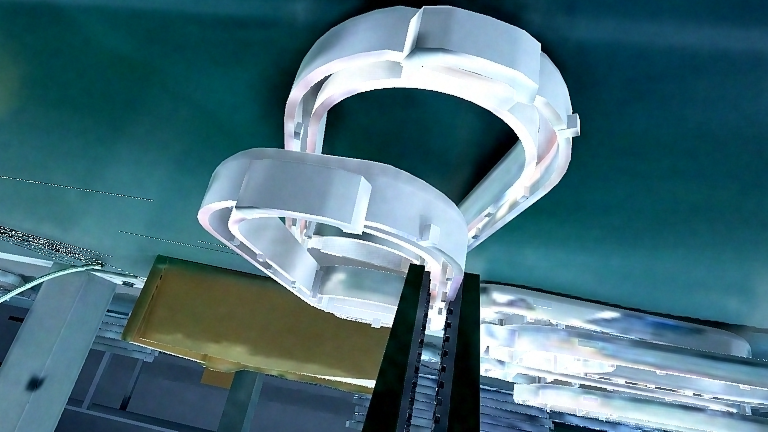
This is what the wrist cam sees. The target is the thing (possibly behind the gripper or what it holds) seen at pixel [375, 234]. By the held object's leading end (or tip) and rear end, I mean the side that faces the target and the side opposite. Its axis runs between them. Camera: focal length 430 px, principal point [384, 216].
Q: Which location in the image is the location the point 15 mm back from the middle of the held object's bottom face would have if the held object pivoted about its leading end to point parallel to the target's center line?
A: [359, 298]
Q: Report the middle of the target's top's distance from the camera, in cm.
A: 14.8 cm
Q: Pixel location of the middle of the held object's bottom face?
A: [367, 258]
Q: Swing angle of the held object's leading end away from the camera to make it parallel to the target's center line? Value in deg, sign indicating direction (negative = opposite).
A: 4
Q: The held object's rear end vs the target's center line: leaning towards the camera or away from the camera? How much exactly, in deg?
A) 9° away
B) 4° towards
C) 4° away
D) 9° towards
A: C
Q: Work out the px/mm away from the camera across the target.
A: 1.0
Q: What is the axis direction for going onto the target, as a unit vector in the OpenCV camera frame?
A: [0.19, -0.90, 0.40]
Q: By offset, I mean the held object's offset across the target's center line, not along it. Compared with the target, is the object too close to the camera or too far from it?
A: Too far
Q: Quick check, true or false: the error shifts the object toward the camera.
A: False
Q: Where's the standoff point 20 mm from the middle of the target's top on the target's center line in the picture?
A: [363, 290]
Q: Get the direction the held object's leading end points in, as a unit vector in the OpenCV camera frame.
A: [0.19, -0.92, 0.34]
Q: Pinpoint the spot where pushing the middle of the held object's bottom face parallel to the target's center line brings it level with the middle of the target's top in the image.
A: [370, 244]
